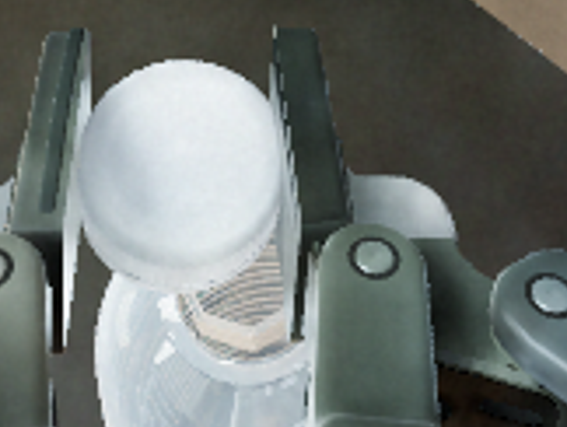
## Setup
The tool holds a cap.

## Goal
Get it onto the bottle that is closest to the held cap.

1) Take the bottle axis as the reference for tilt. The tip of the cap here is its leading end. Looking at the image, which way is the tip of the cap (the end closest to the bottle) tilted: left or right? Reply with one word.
left
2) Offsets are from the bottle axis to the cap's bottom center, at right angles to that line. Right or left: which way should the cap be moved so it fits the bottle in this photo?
right
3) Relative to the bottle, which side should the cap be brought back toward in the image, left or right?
Right
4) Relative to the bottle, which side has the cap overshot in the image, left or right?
Left
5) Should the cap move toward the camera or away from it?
toward
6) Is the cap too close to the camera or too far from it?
Too far
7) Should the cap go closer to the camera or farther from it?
Closer
